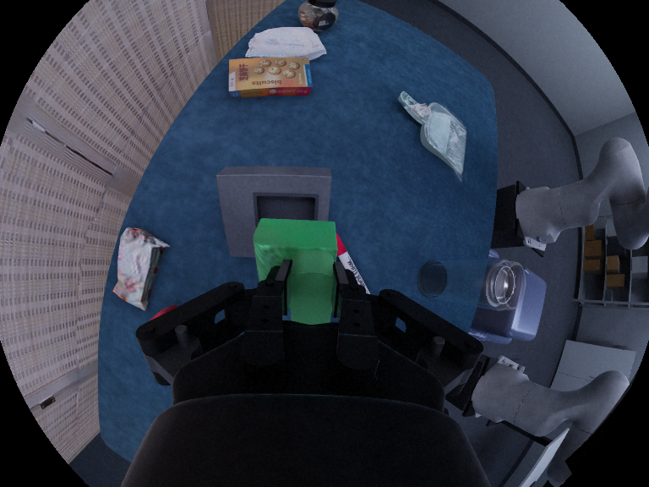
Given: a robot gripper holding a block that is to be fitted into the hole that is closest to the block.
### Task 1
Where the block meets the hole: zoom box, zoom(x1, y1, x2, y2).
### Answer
zoom(170, 140, 370, 340)
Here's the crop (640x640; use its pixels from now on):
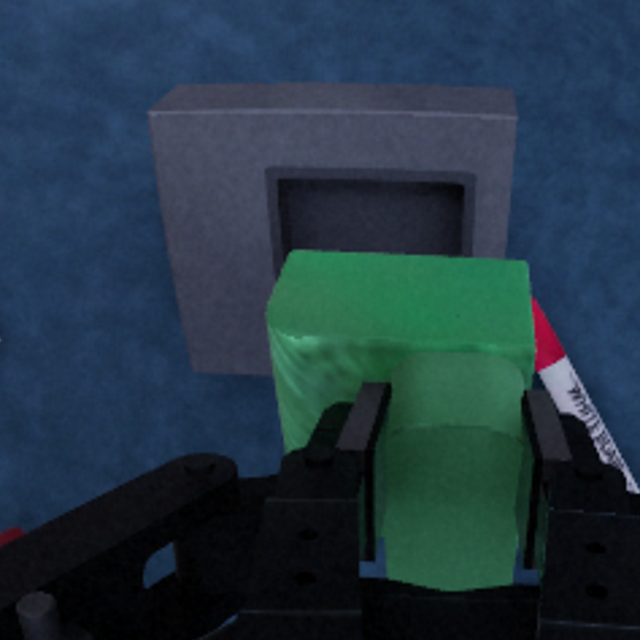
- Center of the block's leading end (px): [407, 356]
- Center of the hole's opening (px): [370, 268]
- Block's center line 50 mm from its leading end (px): [390, 495]
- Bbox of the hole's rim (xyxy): [276, 178, 464, 349]
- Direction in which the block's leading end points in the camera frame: [-0.01, -0.58, 0.81]
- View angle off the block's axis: 38°
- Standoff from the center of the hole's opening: 63.8 mm
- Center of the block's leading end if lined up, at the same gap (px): [346, 385]
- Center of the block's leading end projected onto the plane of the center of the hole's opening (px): [420, 242]
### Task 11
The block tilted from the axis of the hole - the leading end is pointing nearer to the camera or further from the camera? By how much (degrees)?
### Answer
0°
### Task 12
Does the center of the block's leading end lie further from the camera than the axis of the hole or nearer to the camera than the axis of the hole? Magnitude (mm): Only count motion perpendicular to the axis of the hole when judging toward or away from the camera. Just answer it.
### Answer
Nearer, 13.5 mm
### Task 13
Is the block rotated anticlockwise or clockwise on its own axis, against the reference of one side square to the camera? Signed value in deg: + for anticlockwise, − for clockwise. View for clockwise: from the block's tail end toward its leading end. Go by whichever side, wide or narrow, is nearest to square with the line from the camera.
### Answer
6
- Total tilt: 1°
